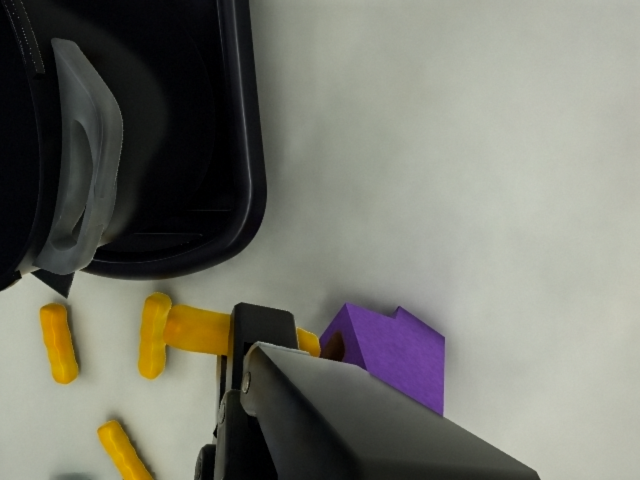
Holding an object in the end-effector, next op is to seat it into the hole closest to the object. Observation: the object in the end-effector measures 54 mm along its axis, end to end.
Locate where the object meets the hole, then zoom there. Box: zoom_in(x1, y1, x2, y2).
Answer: zoom_in(190, 230, 440, 480)
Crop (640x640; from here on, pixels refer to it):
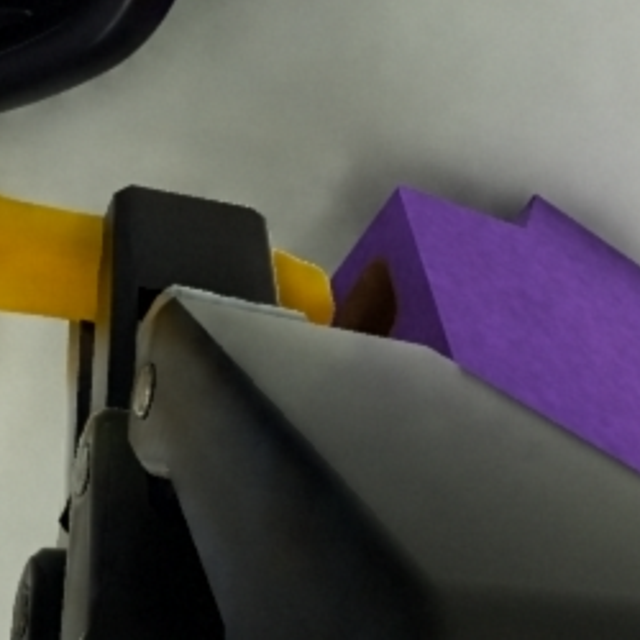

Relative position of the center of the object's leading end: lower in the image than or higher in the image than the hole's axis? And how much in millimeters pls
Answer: 1.6 mm lower

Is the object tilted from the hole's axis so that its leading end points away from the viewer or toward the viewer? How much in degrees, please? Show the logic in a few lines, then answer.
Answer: If it were straight, the object would be seen about 63° from end-on
It's seen about 68° from end-on
Its back end leans 68 - 63 = 5° away from the viewer, so its leading end points toward the viewer
Answer: 5° toward

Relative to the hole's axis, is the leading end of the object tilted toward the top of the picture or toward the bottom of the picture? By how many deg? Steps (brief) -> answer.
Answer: Leading end at (323,314)
30 mm back along its center line: (120,274)
If it were straight, that would be at (129,259)
The difference has a component of 17.7 px toward the bottom of the picture
At about 7.8 px/mm, that's 17.7 / 7.8 = 2.3 mm
Its back end leans asin(2.3 / 30) = 4° that way, so its leading end points toward the top of the picture
Answer: 4° up

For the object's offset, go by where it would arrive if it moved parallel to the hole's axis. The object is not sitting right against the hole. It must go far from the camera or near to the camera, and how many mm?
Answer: Far from the camera, by 6.3 mm.

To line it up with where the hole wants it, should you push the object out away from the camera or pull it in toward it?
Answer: Push out

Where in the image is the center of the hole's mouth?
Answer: (366,315)

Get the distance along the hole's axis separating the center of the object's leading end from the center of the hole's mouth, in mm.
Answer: 10.3

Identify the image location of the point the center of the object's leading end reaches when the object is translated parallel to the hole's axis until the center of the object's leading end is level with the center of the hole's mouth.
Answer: (383,331)

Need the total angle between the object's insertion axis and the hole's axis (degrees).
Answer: 6
